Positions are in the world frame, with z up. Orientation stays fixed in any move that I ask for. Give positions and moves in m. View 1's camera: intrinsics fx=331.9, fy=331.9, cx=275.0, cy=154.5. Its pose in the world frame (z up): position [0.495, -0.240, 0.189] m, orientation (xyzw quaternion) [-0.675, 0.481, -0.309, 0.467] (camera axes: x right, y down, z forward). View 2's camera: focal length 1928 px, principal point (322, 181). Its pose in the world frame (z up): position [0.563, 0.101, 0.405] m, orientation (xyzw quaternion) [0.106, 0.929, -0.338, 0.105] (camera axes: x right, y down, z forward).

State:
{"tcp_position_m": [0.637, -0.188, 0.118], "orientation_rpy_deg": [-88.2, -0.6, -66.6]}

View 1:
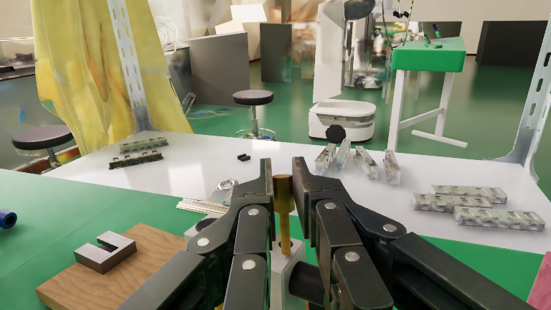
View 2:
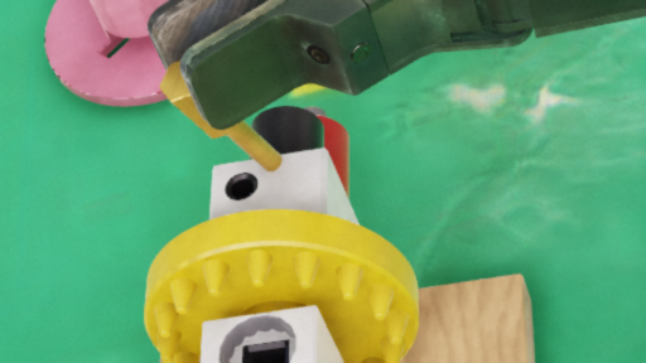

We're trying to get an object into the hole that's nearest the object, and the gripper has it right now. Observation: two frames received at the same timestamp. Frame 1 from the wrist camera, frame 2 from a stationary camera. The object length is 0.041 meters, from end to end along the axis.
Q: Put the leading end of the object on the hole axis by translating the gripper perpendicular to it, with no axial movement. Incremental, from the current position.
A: [0.009, 0.003, 0.000]
